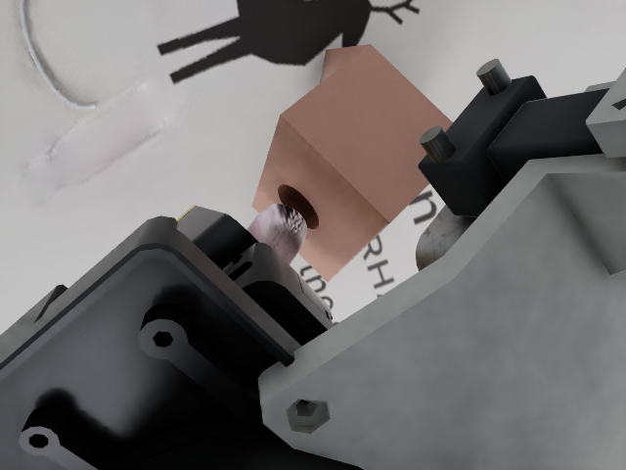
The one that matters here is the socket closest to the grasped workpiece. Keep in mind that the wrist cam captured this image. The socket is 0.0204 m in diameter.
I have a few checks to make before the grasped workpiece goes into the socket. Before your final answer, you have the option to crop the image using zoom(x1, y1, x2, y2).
zoom(260, 150, 370, 260)
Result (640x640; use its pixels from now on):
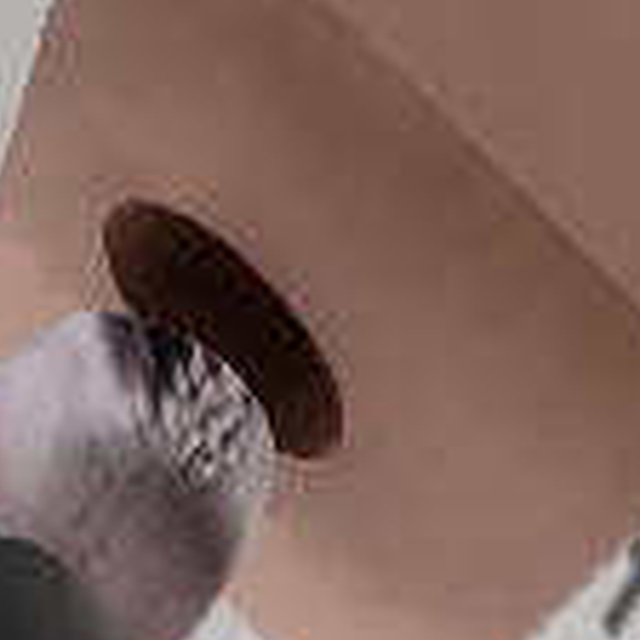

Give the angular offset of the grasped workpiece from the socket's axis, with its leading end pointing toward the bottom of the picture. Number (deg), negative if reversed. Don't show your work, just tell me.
-11

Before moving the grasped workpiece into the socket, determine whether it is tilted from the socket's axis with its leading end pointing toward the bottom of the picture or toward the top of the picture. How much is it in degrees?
up, 11°

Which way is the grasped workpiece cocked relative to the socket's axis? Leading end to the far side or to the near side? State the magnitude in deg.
far side, 11°

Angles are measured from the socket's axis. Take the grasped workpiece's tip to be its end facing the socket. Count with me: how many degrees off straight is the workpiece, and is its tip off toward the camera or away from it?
11 degrees, away from the camera.

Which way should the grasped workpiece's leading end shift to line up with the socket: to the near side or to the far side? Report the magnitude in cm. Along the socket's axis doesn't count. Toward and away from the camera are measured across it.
far side, 0.01 cm
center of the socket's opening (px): [221, 332]
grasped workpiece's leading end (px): [172, 386]
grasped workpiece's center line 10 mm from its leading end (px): [91, 501]
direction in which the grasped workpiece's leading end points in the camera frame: [0.46, -0.71, 0.54]
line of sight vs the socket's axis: 67°
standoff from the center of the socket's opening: 0.50 cm
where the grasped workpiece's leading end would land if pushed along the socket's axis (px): [227, 337]
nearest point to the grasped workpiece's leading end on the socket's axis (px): [166, 381]
